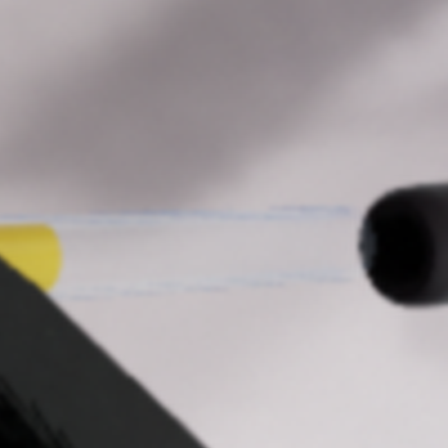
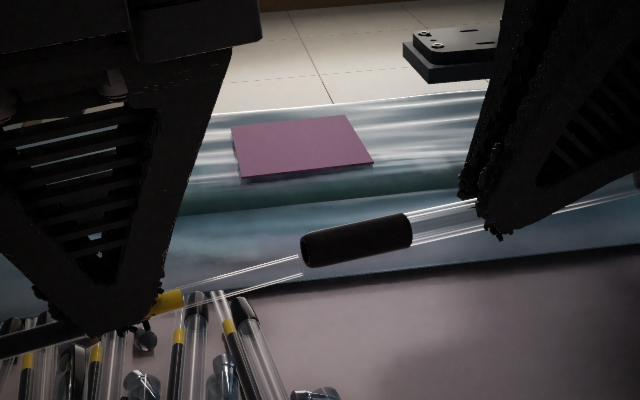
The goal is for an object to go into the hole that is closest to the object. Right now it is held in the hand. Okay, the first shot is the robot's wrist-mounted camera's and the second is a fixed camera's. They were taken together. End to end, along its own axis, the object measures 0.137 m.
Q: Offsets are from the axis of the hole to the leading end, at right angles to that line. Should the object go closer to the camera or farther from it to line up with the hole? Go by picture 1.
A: Closer

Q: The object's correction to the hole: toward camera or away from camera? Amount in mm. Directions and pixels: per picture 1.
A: Toward camera, 3 mm.
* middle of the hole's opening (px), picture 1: (397, 248)
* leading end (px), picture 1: (349, 242)
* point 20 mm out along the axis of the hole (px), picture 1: (212, 260)
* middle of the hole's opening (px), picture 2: (305, 251)
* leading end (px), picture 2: (300, 265)
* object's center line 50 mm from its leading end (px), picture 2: (104, 319)
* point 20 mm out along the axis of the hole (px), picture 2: (230, 272)
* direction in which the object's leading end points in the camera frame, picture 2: [0.93, -0.24, 0.27]
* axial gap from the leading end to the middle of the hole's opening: 2 mm
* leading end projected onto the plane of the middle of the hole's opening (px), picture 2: (308, 262)
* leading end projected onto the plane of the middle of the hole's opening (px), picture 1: (369, 241)

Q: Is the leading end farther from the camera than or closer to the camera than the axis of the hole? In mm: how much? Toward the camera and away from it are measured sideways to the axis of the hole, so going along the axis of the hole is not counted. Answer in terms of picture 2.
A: 0 mm
